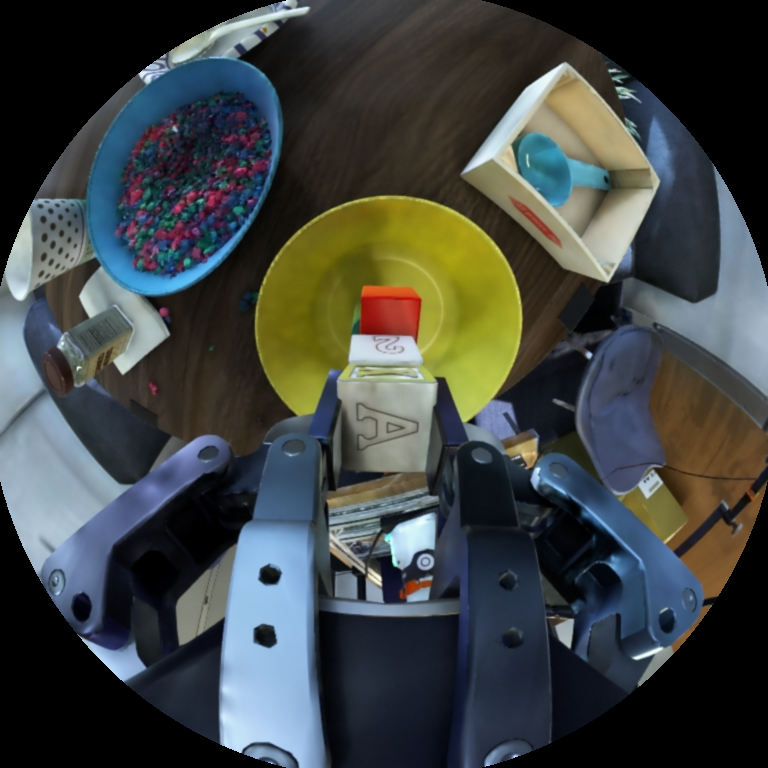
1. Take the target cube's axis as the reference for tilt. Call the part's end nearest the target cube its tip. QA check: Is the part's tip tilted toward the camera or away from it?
The tip is tilted 17.3° away from the camera.
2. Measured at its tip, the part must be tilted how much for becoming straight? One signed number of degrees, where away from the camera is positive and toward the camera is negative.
-17.3°
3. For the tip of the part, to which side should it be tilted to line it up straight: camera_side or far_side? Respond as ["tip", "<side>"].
["tip", "camera_side"]
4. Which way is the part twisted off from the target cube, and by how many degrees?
Counterclockwise, 1.7°
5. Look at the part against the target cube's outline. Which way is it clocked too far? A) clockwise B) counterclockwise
B
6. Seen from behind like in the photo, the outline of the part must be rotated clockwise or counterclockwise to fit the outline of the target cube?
clockwise
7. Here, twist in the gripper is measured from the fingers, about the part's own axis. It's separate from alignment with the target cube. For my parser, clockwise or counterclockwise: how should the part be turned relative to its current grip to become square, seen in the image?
clockwise
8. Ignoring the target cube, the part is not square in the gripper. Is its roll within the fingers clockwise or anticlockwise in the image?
Anticlockwise
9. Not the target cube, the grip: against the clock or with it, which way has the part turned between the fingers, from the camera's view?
against
